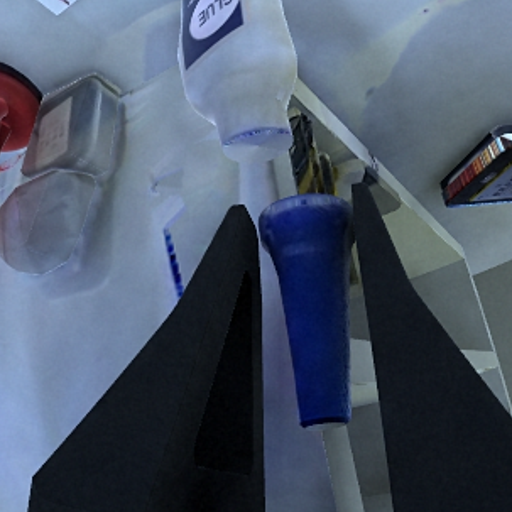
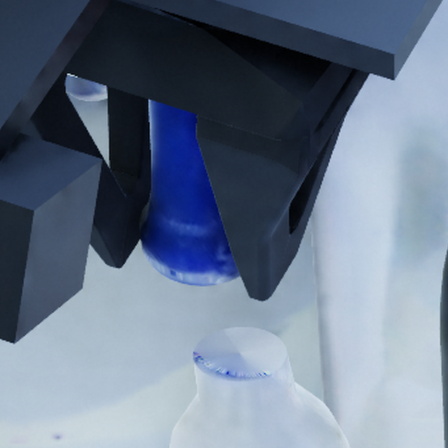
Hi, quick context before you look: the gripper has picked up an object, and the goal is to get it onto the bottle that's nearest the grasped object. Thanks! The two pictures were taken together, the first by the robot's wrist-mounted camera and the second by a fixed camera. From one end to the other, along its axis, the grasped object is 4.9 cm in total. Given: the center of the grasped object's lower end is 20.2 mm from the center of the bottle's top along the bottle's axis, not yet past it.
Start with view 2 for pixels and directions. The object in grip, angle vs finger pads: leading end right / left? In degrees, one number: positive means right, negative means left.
+4
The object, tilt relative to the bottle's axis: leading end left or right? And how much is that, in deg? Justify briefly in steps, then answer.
Leading end at [202, 244]
30 mm back along its center line: [186, 129]
If it were straight, that would be at [190, 109]
The difference has a component of 5.4 px left
At about 5.59 px/mm, that's 5.4 / 5.59 = 1.0 mm
Its rear end leans asin(1.0 / 30) = 2° that way, so its leading end points right
So: right, 2°
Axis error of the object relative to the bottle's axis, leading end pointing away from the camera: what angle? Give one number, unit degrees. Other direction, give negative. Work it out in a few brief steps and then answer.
If it were straight, the object would be seen about 55° from end-on
It's seen about 44° from end-on
Its rear end leans 55 - 44 = 11° toward the camera, so its leading end points away from the camera
So: +11
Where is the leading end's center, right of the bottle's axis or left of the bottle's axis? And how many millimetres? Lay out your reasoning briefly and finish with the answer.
Leading end at [202, 244], bottle at [240, 353]
Gap along the axis ≈ 20.2 mm
Pushed straight on, it lands at [210, 331]
Its miss has a component of 28.2 px left
Scale that way ≈ 5.36 px/mm
Offset = 28.2 / 5.36 = 5.3 mm
So: left, 5.3 mm
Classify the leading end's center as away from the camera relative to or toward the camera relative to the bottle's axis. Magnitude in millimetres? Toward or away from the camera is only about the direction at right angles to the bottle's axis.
away, 7.5 mm
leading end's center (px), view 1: [306, 218]
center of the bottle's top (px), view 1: [257, 146]
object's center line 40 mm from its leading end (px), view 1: [324, 383]
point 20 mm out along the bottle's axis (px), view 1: [268, 218]
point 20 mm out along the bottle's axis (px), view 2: [233, 266]
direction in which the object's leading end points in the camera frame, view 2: [0.03, 0.67, 0.74]
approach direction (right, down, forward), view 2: [0.02, 0.80, 0.60]
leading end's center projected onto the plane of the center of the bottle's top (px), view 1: [292, 147]
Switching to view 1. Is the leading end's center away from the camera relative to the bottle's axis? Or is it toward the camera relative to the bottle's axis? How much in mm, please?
away, 3.2 mm
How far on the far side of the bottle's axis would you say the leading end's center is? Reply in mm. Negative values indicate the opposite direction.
+3.2
